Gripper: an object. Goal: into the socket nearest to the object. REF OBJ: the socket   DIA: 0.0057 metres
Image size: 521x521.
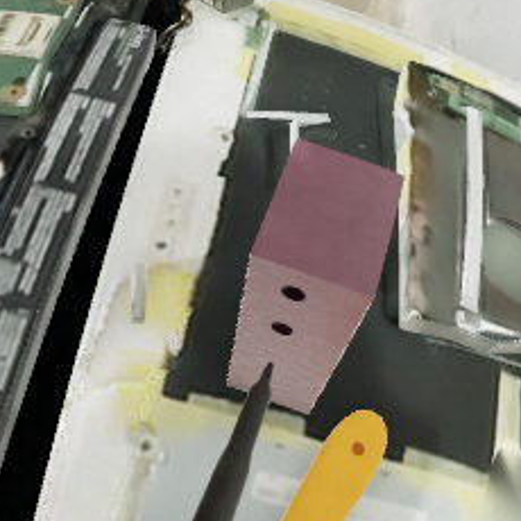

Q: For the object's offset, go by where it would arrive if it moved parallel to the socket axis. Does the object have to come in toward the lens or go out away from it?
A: out
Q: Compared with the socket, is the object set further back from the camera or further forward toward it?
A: Further forward
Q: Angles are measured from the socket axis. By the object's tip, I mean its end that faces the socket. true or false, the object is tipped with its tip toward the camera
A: false
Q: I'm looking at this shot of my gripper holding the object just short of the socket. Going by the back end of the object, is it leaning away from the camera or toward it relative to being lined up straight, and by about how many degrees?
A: Toward the camera, 4°
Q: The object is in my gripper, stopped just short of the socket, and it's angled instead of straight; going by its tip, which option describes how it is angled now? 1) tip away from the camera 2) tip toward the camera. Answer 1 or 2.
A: 1
